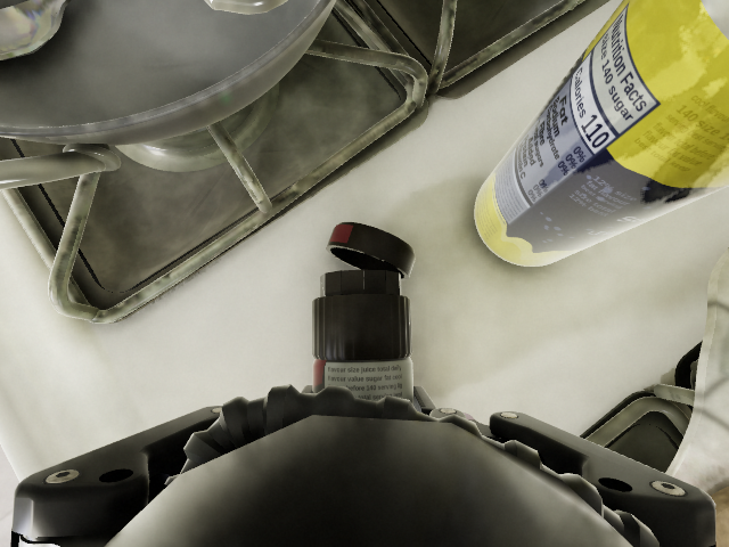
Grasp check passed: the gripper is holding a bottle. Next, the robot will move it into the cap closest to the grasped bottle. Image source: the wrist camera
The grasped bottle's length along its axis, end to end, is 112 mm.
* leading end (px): (360, 275)
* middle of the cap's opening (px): (366, 263)
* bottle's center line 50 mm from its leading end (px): (363, 392)
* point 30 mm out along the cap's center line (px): (344, 324)
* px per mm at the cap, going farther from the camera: 0.4
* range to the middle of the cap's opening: 18.3 cm
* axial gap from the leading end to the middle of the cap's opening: 7.9 mm
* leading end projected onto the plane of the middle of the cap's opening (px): (367, 259)
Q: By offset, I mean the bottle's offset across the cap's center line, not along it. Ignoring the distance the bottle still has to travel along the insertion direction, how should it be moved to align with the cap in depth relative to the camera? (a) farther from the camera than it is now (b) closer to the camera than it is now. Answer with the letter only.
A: a
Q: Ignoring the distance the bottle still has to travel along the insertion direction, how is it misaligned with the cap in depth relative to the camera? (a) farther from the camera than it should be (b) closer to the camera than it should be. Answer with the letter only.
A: b
